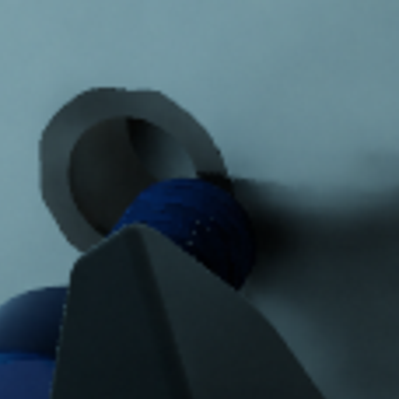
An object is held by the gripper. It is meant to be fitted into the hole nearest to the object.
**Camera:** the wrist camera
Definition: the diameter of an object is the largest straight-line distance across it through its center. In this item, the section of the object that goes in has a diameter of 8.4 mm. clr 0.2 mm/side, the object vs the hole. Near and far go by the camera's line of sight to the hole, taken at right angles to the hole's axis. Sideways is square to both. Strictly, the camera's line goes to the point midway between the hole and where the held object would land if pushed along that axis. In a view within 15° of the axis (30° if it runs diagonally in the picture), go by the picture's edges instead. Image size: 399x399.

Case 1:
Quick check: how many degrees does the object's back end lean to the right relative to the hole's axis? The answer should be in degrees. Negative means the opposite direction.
3
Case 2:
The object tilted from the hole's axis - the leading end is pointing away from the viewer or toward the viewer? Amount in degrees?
3° away
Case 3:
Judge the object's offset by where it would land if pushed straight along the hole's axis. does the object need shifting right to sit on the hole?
no
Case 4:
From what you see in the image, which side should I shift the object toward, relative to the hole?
The left
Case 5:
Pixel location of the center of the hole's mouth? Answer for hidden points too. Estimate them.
(132, 183)
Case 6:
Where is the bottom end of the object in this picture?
(191, 237)
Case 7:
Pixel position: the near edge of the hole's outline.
(176, 138)
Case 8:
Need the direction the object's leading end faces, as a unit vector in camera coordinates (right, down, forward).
[0.33, -0.34, 0.88]
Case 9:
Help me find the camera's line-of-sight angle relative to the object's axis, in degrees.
28
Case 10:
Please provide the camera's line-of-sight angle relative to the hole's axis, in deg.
31
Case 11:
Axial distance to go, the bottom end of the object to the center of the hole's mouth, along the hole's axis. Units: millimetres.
2.0 mm
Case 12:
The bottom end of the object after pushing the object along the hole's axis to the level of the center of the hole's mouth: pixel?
(202, 225)
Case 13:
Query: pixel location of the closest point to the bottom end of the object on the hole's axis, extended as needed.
(120, 194)
